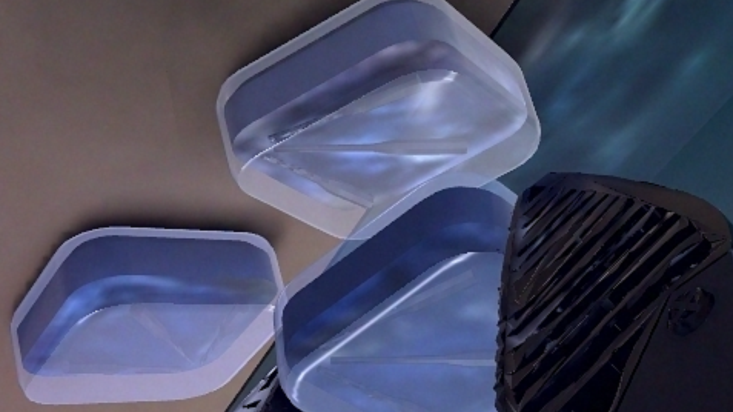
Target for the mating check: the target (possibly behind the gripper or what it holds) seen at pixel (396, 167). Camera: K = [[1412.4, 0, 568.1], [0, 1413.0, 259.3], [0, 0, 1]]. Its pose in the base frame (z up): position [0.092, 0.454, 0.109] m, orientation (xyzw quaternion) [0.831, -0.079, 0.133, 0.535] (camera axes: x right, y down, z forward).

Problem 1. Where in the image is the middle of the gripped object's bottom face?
(446, 289)
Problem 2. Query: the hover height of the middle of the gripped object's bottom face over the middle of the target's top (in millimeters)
20.9 mm
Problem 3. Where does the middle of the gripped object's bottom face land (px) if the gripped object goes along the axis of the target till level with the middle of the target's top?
(404, 153)
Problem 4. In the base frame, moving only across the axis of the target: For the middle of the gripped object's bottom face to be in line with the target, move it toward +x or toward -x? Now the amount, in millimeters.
-x, 1.4 mm
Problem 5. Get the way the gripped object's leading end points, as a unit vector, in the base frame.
[0.09, -0.30, -0.95]
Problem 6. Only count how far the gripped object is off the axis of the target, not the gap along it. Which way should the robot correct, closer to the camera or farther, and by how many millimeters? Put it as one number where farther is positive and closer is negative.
+3.0 mm
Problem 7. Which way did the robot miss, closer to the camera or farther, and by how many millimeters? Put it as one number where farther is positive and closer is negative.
-3.0 mm
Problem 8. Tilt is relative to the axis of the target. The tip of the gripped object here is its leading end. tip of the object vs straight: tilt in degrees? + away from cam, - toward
+18°
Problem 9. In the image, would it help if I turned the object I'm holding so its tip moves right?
No
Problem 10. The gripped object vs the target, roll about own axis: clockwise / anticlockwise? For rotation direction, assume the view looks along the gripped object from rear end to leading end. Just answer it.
anticlockwise
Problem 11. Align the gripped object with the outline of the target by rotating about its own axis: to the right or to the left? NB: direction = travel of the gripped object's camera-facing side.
right
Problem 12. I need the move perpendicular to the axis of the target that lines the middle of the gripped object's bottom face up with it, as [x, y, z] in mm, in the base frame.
[-1.4, -3.1, 0.0]
